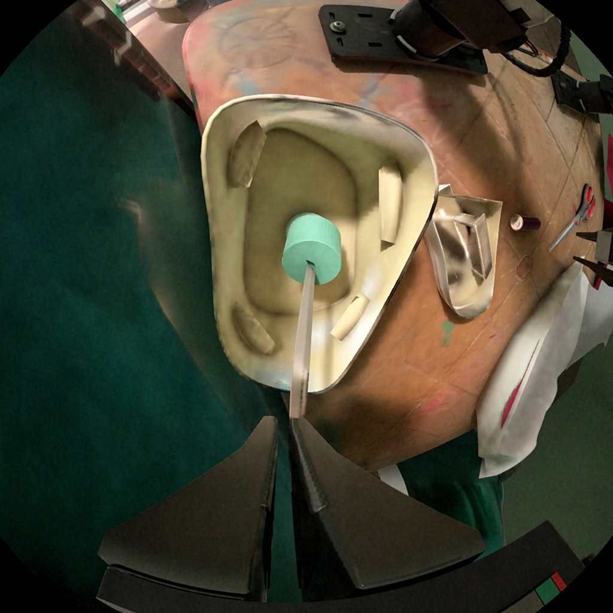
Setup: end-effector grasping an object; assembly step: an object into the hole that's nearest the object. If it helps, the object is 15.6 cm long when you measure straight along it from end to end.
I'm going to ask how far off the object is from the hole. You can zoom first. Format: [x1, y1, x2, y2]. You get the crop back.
[260, 230, 360, 330]
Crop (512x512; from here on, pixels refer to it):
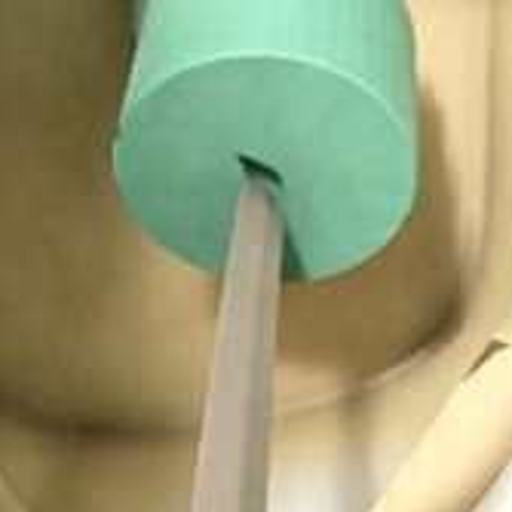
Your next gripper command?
Swing the object's back end 12° away from the viewer, pivoting on its leading end. Shift the object 1.9 mm toward the viewer. Then push it straight in.
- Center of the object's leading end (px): (263, 192)
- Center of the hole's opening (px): (264, 177)
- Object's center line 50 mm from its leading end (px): (245, 402)
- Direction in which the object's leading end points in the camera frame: [0.06, -0.62, 0.78]
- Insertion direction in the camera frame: [0.08, -0.76, 0.64]
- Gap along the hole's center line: 1.2 mm
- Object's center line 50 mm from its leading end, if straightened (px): (234, 460)
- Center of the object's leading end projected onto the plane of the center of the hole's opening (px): (264, 187)
